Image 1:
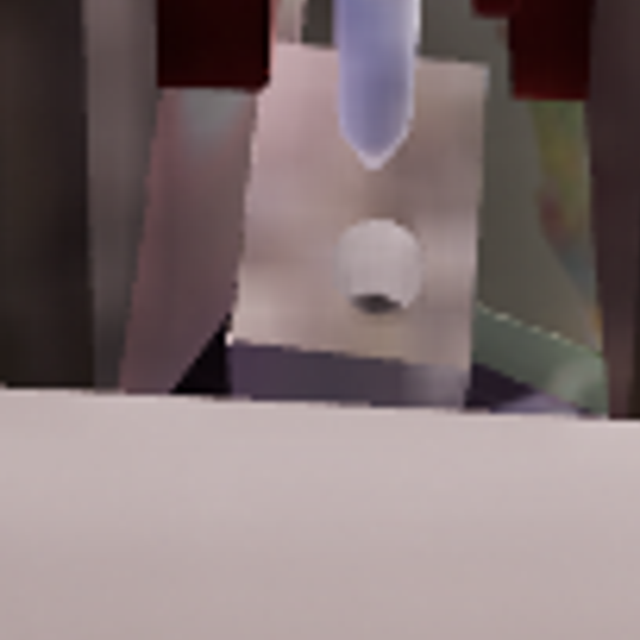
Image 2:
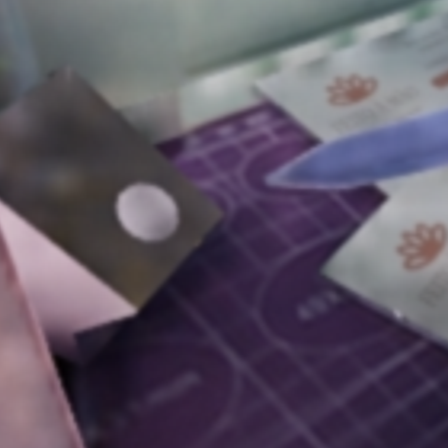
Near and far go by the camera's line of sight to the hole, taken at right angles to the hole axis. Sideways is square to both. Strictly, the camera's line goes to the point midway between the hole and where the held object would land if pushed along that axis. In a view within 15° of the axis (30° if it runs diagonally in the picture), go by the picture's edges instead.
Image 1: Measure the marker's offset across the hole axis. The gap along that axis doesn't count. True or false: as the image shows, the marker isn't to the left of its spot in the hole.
False
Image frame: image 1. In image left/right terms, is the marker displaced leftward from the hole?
Yes
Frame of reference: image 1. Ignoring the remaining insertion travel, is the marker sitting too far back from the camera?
No.
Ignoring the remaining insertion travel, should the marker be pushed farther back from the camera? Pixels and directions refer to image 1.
Yes.
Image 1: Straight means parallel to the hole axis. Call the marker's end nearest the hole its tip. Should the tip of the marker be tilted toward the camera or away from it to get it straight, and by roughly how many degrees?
Toward the camera, 6°
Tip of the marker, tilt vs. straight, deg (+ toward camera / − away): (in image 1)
-6°
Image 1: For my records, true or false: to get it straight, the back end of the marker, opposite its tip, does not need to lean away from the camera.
False
